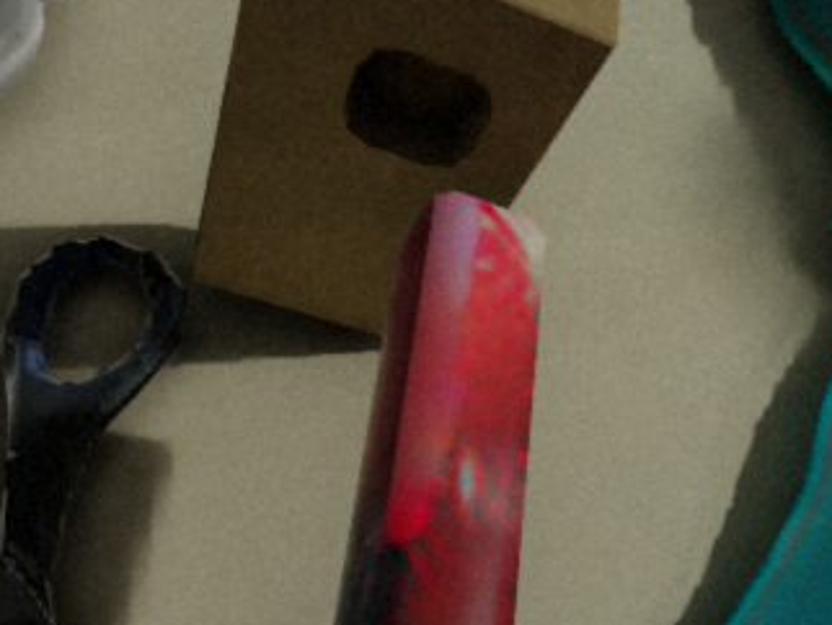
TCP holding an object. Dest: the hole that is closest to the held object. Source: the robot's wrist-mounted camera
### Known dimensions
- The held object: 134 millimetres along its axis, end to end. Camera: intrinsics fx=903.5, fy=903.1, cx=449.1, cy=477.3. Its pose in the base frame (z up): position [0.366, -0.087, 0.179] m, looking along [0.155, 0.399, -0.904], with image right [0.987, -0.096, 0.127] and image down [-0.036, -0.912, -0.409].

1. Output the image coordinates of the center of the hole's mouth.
[416, 112]
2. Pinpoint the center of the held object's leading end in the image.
[474, 228]
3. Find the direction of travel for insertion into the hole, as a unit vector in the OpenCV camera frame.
[0.11, -0.90, 0.42]
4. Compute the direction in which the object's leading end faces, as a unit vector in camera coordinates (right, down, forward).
[0.11, -0.89, 0.44]
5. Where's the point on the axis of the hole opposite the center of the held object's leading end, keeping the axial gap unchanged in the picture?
[403, 194]
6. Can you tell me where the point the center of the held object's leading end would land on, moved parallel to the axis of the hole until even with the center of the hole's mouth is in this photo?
[484, 147]
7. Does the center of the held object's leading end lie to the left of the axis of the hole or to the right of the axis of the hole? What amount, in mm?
Right, 12.0 mm
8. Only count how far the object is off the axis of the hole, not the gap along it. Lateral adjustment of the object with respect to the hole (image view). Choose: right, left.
Left
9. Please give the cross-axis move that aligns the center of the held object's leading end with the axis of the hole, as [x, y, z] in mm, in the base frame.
[-11.8, 2.4, 5.0]
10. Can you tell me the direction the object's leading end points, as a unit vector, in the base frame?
[0.21, 0.98, -0.02]
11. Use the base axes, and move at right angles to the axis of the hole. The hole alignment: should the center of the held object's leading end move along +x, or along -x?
-x
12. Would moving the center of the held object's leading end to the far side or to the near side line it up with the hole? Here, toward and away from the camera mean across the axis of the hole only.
Near side
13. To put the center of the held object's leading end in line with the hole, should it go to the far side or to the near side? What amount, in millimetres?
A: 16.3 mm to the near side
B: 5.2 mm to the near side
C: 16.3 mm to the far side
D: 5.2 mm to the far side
B
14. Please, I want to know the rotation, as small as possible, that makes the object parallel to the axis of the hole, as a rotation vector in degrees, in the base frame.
[1, 0, 0]
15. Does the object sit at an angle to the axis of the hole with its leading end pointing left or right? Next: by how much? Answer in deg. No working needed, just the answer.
0 deg
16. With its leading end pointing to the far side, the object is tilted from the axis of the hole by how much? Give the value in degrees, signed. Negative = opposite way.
+1
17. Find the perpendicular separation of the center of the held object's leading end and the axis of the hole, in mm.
13.1 mm
